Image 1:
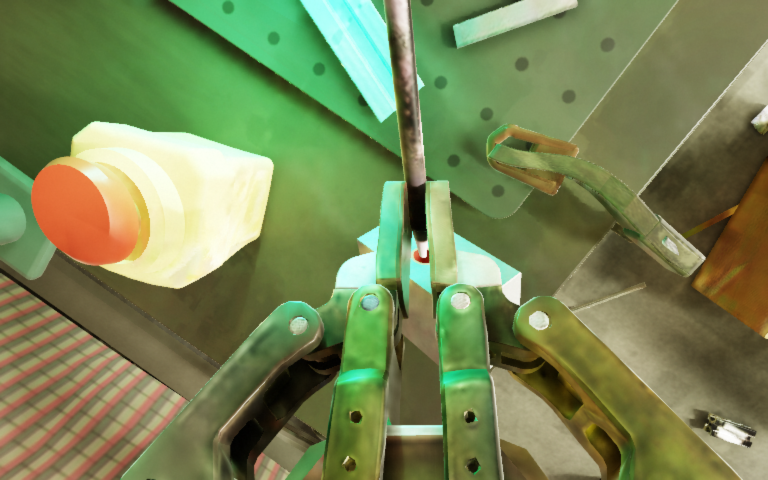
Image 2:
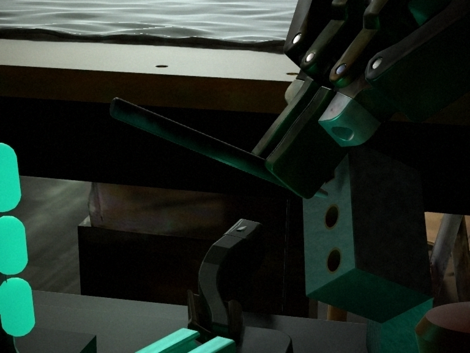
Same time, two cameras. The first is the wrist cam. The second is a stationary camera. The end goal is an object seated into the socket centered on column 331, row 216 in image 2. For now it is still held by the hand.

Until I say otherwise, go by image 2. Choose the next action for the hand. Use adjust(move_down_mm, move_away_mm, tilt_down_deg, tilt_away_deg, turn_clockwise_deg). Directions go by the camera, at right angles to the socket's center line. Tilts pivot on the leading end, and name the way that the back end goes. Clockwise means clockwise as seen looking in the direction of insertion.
adjust(6.9, 0.1, -1, -1, 0)
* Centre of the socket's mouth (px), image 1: [424, 255]
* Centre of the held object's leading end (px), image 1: [423, 256]
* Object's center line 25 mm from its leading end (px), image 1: [417, 196]
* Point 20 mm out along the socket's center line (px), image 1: [418, 212]
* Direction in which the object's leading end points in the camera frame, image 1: [0.13, 0.77, 0.62]
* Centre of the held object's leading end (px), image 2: [326, 194]
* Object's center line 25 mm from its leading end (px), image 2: [274, 173]
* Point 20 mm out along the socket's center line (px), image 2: [291, 200]
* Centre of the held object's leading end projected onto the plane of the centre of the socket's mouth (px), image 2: [338, 200]
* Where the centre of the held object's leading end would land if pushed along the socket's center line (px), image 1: [424, 268]
